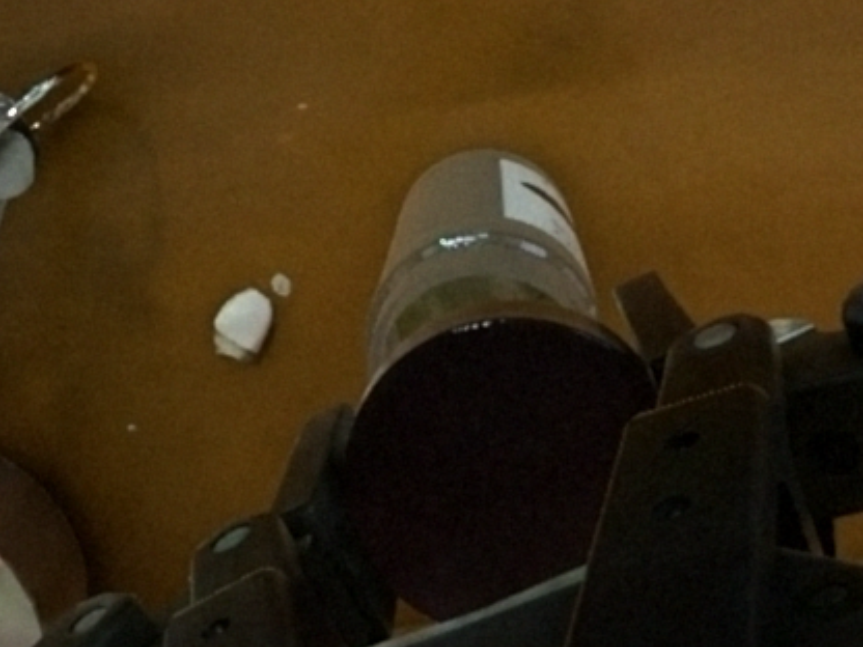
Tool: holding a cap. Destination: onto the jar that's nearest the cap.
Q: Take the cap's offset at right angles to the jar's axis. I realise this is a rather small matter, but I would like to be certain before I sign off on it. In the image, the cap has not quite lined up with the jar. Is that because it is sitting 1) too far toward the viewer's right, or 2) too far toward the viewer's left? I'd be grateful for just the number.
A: 1
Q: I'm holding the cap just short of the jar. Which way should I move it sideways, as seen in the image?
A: Left.
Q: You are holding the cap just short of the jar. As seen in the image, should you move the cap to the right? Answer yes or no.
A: No
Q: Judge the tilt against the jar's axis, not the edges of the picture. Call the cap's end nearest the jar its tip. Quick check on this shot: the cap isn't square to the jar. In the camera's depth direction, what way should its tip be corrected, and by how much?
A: Toward the camera, 8.6°
